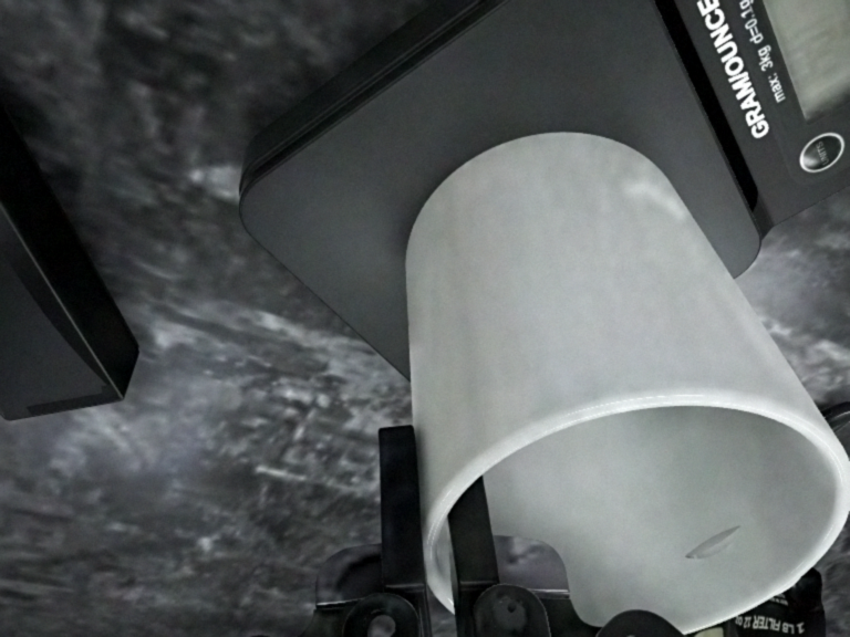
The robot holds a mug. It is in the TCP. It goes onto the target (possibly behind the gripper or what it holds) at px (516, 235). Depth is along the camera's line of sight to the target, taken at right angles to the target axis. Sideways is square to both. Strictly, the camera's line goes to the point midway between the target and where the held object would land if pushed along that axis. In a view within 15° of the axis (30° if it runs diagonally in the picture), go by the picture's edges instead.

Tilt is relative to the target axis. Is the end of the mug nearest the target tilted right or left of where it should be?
right

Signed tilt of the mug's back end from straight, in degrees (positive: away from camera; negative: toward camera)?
-3°

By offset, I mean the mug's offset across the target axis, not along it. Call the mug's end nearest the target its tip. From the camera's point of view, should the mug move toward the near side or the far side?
Toward the far side.

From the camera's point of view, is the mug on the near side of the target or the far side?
The near side.

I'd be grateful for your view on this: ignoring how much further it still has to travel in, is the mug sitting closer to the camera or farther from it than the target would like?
closer

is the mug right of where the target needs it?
yes
